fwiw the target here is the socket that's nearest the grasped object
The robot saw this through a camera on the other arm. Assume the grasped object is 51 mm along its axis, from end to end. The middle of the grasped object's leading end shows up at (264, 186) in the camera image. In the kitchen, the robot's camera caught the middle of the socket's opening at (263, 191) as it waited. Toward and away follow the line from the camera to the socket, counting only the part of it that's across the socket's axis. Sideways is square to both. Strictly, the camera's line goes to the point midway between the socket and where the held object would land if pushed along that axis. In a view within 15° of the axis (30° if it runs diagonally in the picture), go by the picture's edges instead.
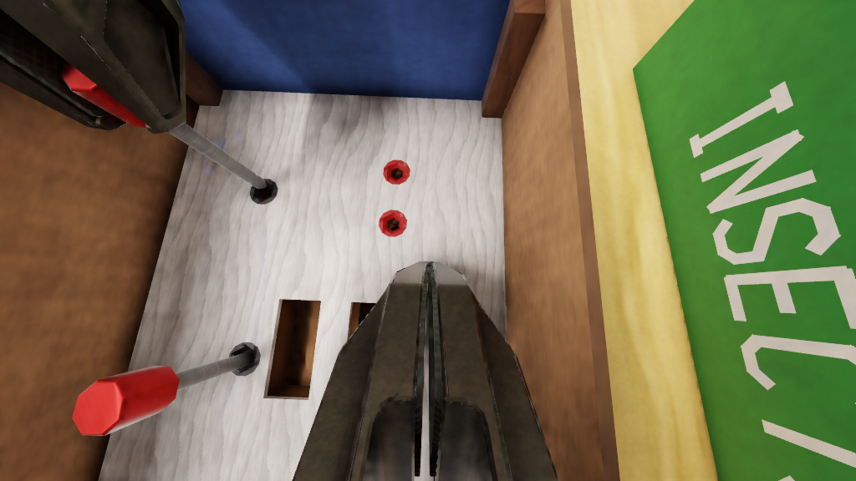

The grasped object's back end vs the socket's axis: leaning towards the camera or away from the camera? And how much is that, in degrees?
towards, 0.5°
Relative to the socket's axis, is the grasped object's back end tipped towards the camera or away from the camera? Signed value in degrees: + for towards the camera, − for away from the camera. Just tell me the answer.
0.5
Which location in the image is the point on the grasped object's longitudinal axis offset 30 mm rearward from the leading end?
(192, 137)
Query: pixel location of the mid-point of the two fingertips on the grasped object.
(142, 128)
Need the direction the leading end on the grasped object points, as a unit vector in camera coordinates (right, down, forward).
[-0.01, 0.20, 0.98]
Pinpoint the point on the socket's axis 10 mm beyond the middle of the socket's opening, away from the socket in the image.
(245, 179)
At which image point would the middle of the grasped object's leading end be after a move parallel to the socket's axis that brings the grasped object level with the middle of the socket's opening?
(265, 187)
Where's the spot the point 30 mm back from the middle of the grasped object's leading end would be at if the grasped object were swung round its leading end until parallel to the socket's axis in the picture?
(192, 136)
